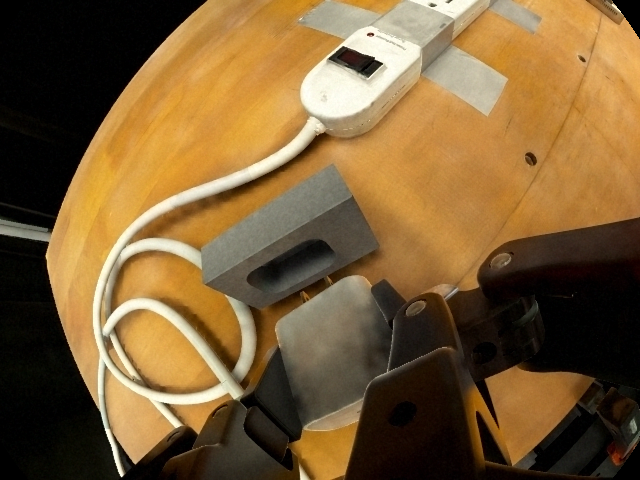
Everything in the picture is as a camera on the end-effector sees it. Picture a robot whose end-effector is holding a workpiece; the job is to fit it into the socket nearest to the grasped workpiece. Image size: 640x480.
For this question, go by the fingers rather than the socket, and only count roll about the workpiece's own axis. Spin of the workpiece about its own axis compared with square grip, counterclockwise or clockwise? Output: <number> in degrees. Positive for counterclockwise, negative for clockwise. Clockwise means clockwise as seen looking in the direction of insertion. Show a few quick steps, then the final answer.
Across its leading end, its midline runs from (302, 294) to (328, 277)
Square in the fingers, that would run from (302, 294) to (328, 277)
So it's rolled about 0°
So: 0
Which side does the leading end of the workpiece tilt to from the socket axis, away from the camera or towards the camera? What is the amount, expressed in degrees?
14 degrees away
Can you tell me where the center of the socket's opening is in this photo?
(291, 269)
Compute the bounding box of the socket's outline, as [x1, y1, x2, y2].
[246, 239, 336, 292]
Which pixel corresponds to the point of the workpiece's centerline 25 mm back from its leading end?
(334, 330)
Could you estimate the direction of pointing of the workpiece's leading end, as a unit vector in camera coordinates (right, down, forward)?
[-0.30, -0.56, 0.77]
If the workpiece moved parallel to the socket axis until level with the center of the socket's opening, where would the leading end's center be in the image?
(307, 262)
